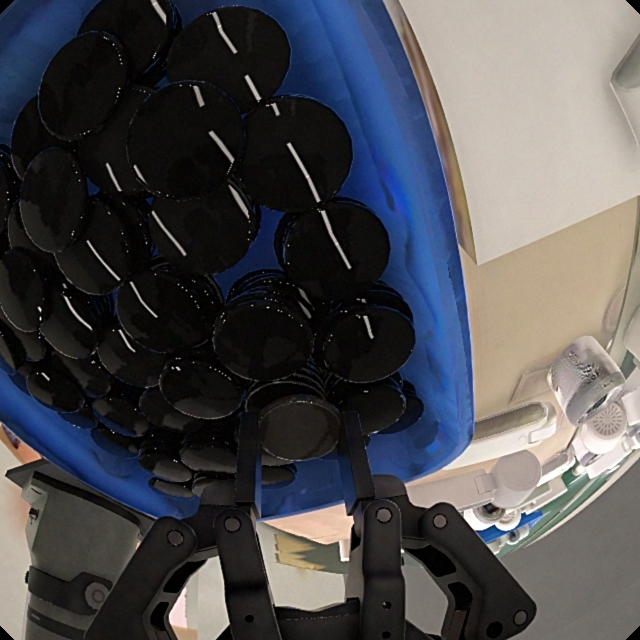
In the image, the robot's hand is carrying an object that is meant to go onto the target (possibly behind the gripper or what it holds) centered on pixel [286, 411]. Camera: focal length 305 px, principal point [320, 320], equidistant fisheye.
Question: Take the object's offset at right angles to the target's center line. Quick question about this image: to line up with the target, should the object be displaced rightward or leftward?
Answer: It should be displaced leftward.
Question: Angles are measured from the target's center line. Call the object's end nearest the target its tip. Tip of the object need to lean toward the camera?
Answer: Yes
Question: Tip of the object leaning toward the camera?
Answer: No
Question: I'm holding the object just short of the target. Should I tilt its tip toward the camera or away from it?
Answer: Toward the camera.
